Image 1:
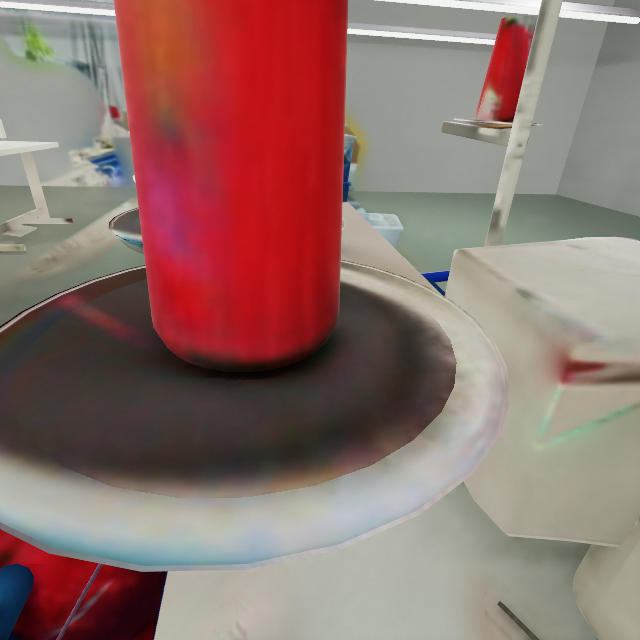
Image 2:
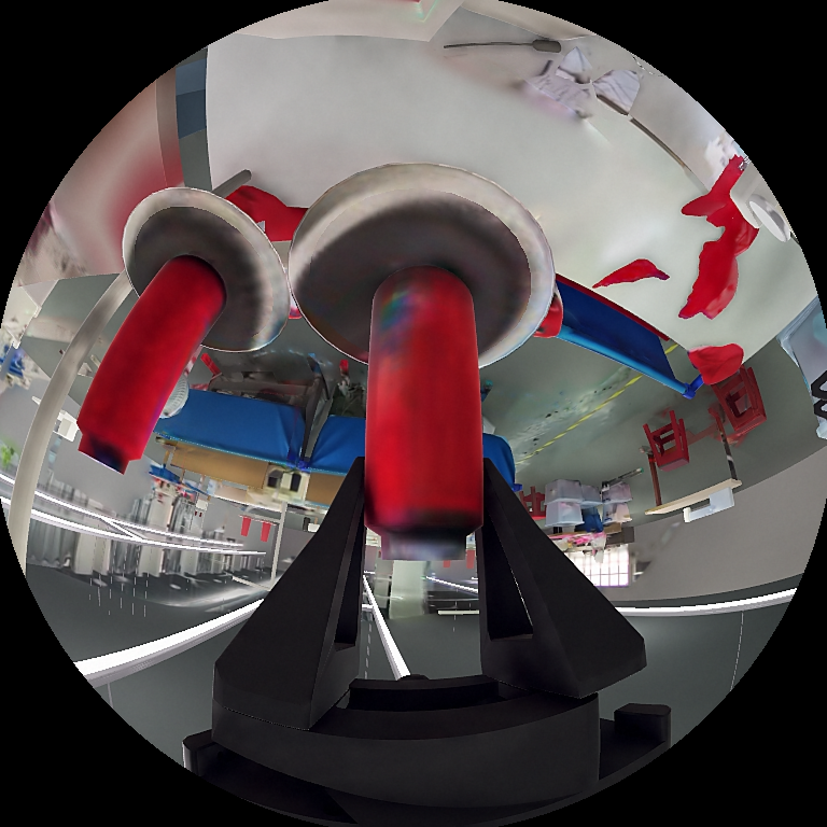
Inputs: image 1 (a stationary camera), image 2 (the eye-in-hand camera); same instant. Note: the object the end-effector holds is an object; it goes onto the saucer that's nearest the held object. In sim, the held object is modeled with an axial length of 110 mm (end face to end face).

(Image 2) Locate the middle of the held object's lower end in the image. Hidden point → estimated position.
(422, 303)
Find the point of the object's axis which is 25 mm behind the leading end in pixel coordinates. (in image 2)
(423, 340)
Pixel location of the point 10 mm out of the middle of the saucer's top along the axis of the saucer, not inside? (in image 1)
(251, 296)
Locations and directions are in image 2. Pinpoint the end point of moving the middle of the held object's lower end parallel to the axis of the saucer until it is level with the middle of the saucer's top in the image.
(423, 297)
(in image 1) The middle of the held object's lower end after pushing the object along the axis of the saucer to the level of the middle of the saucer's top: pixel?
(250, 333)
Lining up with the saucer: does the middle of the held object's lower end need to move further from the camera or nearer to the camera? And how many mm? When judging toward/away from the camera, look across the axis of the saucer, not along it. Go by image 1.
Further, 2.7 mm
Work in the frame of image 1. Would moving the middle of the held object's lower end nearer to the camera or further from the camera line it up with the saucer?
Further
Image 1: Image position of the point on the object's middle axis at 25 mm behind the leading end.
(245, 228)
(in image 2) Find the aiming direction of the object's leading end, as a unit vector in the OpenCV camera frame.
[0.01, -0.88, 0.48]
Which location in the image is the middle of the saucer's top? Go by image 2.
(418, 295)
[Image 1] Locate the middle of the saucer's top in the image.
(252, 328)
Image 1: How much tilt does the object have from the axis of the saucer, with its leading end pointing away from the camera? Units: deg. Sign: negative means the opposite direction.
4.0
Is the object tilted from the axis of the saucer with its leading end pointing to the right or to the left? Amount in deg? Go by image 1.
Left, 0.4 deg
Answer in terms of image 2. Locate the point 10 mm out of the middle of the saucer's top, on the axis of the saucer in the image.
(416, 308)
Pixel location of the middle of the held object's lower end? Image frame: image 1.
(249, 319)
